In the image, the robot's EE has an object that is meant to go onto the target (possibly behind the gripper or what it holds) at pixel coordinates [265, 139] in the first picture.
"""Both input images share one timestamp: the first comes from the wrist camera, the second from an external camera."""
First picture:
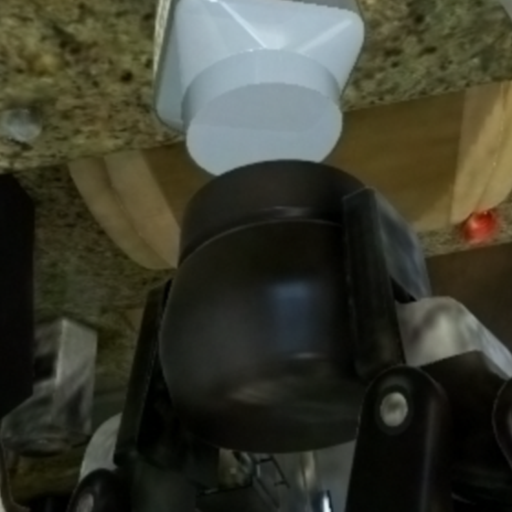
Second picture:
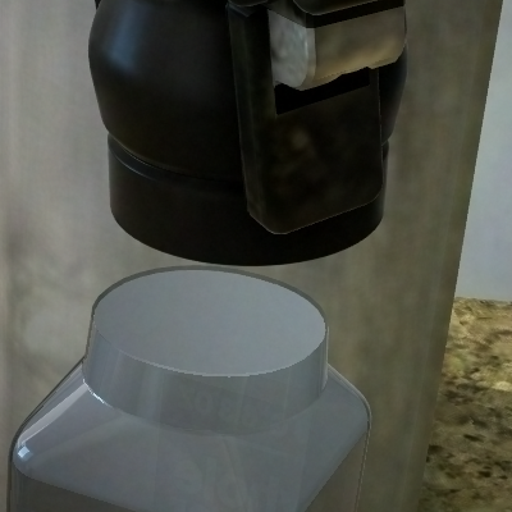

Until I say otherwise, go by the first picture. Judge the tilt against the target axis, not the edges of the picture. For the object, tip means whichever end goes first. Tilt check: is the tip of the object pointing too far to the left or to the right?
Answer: right
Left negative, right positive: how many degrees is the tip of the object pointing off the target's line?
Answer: 3°
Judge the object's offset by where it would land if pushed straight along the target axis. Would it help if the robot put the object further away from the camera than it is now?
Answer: No
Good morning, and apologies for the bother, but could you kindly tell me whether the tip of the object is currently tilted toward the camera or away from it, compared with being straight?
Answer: Away
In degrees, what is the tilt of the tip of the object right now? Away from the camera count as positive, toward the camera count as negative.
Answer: +4°
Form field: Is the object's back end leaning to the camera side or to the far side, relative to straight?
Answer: The back end leans 4° to the camera side.
